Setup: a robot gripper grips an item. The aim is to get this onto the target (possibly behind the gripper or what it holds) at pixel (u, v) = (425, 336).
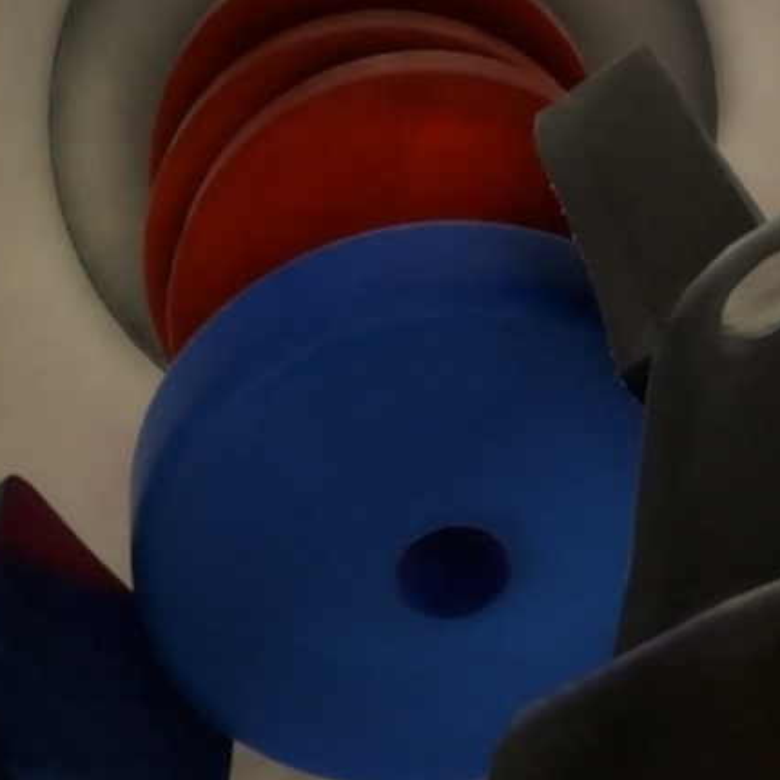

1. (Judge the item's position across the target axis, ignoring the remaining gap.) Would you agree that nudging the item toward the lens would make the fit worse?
No

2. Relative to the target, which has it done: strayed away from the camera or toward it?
away

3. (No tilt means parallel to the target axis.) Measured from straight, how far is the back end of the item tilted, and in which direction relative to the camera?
12°, away from the camera

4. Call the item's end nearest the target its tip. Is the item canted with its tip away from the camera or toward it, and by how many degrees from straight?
Tip toward the camera, 12°

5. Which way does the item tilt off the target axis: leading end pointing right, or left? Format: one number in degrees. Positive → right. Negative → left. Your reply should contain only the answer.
-7

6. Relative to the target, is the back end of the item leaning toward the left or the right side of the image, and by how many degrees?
Toward the right side, 7 degrees
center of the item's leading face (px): (429, 475)
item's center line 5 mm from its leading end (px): (440, 523)
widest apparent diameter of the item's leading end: 596 px
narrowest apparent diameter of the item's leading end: 478 px
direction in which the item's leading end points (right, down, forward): [-0.12, -0.58, 0.81]
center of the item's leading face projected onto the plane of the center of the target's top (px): (424, 365)
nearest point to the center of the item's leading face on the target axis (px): (430, 442)
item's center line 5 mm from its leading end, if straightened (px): (430, 509)
